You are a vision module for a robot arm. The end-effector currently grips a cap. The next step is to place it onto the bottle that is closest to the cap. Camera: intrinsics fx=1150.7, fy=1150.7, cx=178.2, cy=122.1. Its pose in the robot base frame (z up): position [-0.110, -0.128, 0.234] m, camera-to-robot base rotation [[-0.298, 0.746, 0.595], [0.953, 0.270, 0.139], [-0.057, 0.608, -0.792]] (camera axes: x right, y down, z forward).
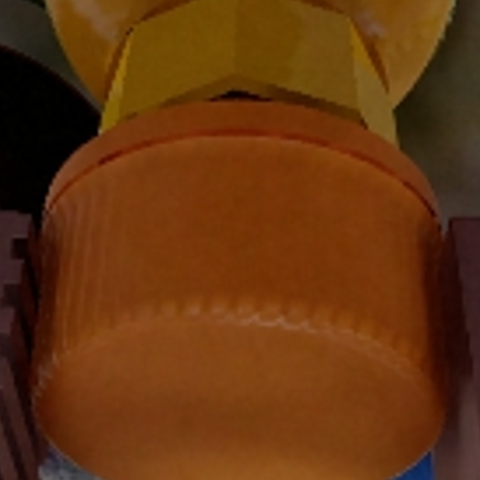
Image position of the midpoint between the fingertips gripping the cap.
(239, 295)
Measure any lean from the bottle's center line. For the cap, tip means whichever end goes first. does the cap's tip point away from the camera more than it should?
no
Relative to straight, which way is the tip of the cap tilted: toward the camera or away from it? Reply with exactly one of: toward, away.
toward
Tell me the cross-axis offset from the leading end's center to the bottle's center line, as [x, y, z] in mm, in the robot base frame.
[-0.2, 0.2, 0.0]
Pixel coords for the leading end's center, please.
(240, 233)
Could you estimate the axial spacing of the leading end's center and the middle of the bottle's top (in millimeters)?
3.5
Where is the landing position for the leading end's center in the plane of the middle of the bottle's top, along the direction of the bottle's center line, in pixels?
(240, 205)
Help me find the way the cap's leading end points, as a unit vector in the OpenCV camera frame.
[0.05, -0.74, 0.67]
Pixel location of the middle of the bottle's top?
(243, 204)
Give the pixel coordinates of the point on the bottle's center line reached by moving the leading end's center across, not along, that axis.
(243, 233)
